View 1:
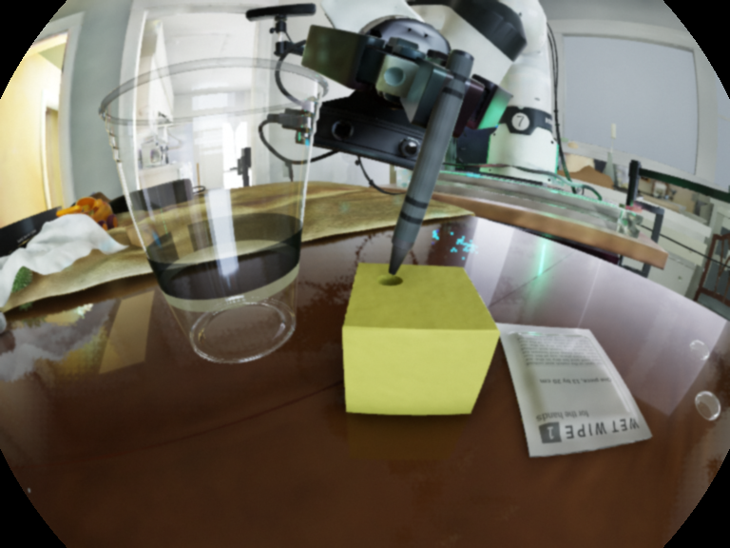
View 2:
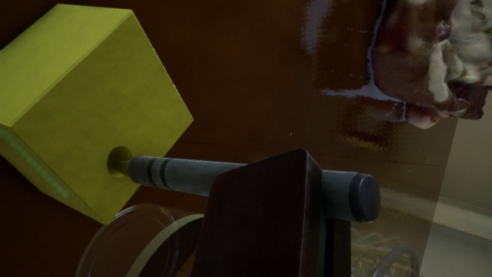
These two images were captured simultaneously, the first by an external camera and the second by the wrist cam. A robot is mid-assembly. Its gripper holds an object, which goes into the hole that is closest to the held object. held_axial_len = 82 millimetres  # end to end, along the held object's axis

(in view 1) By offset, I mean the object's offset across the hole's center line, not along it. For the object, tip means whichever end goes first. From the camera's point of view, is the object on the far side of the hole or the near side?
The far side
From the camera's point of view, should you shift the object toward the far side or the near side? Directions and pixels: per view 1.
The near side
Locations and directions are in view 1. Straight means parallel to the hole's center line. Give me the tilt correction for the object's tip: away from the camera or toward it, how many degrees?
Toward the camera, 2°
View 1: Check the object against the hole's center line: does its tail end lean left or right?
right
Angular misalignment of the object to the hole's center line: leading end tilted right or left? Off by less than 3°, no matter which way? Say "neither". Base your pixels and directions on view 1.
left
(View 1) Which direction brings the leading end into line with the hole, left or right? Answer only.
left
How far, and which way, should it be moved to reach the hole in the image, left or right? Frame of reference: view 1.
0.7 mm left
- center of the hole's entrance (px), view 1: [389, 280]
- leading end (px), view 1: [391, 273]
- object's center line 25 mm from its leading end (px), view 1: [414, 209]
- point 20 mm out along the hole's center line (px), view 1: [391, 226]
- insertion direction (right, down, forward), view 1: [-0.01, 0.91, 0.42]
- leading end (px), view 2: [116, 166]
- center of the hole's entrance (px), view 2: [120, 161]
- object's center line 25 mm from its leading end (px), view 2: [167, 172]
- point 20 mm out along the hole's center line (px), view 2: [167, 179]
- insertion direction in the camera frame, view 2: [-0.80, -0.22, 0.56]
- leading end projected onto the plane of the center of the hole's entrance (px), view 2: [113, 165]
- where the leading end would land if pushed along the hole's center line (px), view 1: [391, 277]
